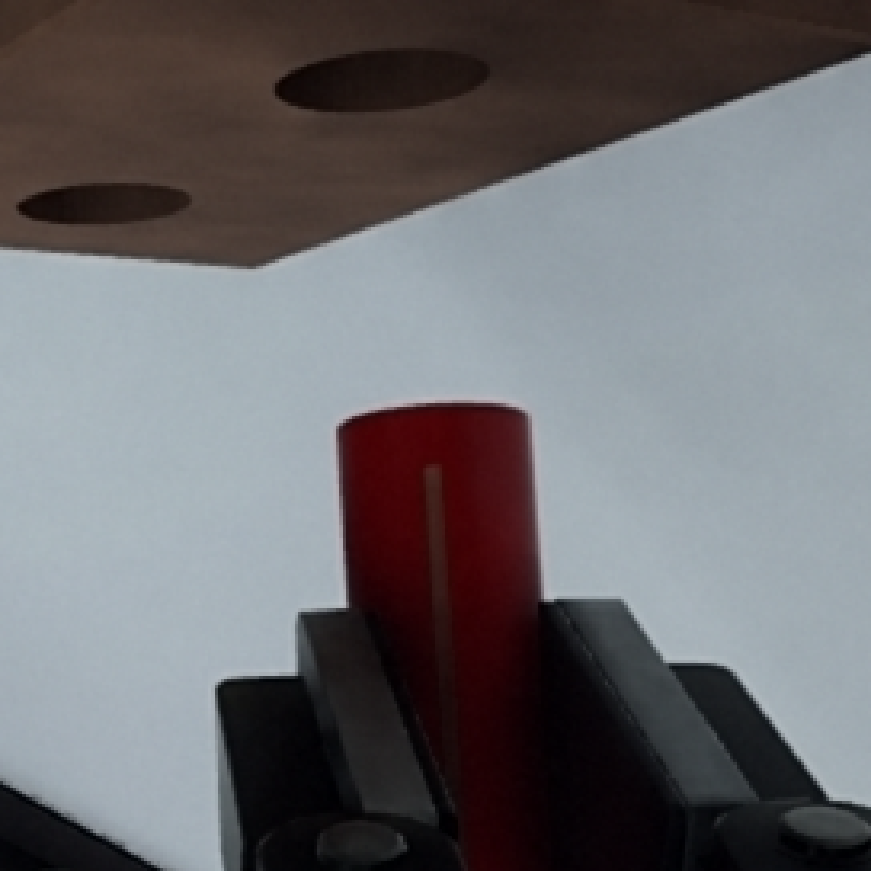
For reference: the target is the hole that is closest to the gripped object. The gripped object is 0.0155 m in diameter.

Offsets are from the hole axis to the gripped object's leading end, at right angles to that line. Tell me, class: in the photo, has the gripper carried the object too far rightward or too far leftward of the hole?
It has carried it too far rightward.
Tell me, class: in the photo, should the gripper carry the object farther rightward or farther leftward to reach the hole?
It should carry it farther leftward.
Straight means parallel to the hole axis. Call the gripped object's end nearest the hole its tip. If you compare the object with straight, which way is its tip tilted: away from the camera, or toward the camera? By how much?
Away from the camera, 3 degrees
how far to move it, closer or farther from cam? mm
closer, 10.5 mm
